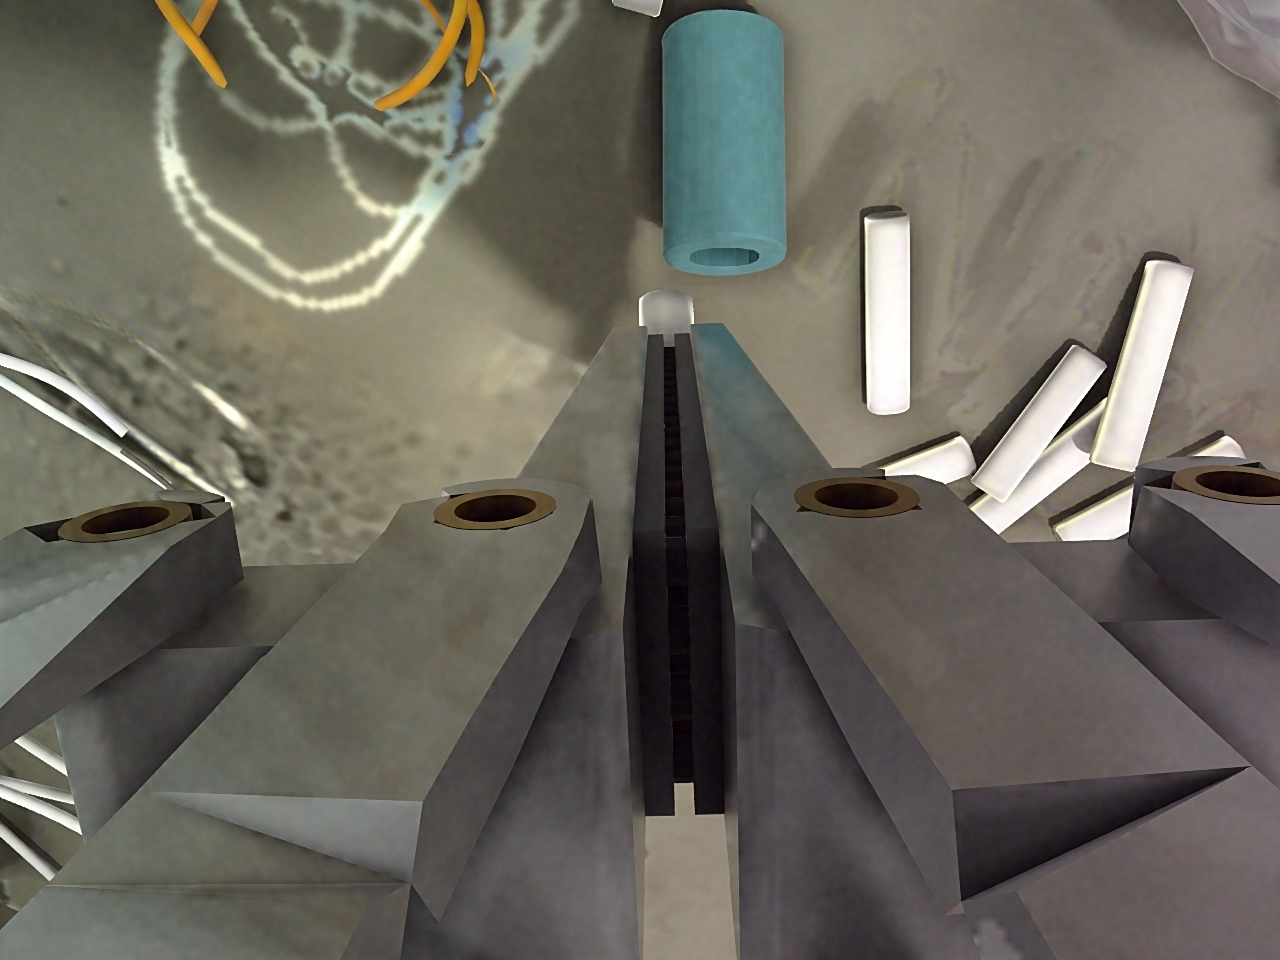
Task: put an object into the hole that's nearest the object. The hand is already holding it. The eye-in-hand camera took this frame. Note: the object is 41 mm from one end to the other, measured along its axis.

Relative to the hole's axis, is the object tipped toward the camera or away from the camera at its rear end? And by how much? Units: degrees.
14 degrees toward
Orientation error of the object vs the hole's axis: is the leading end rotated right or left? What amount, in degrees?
2 degrees left
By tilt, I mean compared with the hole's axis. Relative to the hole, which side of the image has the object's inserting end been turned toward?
Left
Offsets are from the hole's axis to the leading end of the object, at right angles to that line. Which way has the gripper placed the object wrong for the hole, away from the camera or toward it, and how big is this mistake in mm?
Toward the camera, 5 mm.
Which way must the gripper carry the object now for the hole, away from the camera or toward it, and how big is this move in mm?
Away from the camera, 5 mm.
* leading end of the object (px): (665, 299)
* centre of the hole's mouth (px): (724, 257)
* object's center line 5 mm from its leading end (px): (666, 329)
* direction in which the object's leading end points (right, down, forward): [-0.03, -0.94, 0.35]
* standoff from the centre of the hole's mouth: 8 mm
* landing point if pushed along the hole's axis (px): (665, 248)
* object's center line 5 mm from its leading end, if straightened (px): (665, 333)
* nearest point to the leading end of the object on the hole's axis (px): (724, 307)
